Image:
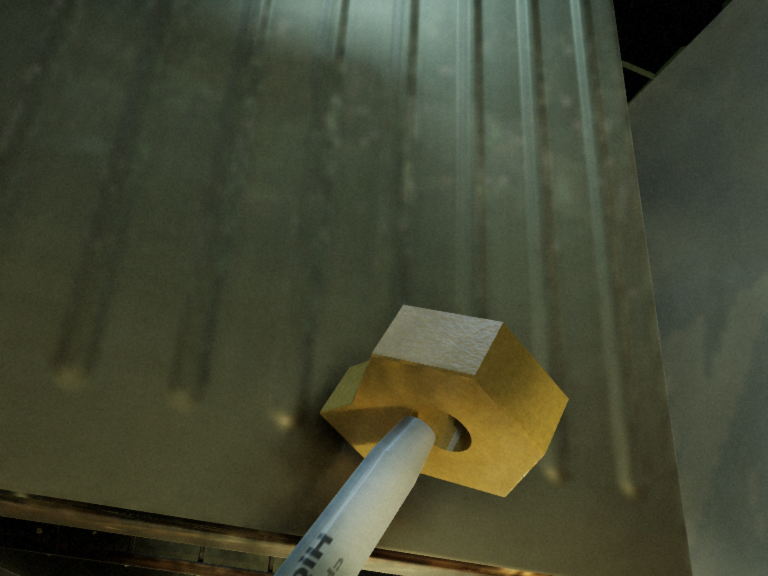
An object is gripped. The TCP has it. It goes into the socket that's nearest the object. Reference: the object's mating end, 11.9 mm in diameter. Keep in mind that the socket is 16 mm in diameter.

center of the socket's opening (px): (440, 429)
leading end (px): (418, 429)
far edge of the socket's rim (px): (432, 444)
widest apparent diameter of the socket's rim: 68 px
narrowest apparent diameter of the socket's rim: 34 px
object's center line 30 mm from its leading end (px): (347, 530)
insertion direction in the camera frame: [0.45, -0.66, 0.60]
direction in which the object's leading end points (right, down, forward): [0.53, -0.62, 0.58]
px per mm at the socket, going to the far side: 2.1
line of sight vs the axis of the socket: 60°
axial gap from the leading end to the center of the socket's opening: 4 mm
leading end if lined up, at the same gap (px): (433, 442)
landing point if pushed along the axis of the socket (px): (426, 416)
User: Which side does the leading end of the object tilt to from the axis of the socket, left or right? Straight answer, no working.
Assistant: right
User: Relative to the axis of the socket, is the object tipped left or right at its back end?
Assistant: left
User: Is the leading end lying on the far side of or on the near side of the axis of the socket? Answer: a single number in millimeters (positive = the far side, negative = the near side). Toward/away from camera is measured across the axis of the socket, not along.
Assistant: -2
